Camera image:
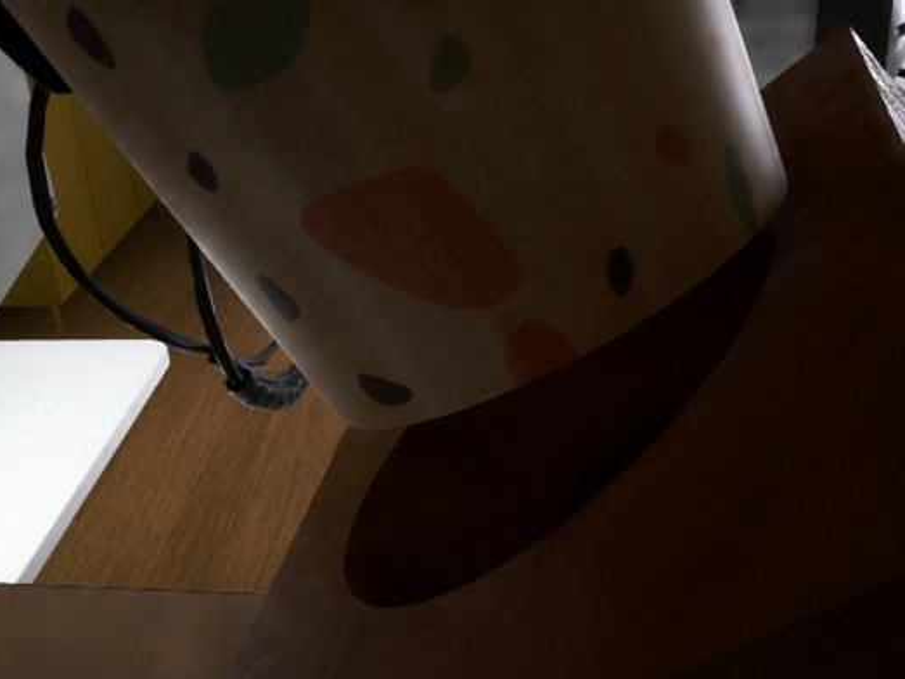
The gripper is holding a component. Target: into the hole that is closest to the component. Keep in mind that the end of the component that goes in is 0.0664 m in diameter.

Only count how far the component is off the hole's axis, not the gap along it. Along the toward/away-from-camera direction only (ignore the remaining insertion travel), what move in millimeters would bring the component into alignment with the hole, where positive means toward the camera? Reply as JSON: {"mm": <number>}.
{"mm": -2}

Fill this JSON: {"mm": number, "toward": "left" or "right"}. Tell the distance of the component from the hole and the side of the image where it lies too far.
{"mm": 9, "toward": "right"}

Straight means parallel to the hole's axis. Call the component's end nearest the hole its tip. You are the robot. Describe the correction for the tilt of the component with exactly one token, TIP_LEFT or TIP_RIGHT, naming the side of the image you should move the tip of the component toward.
TIP_RIGHT
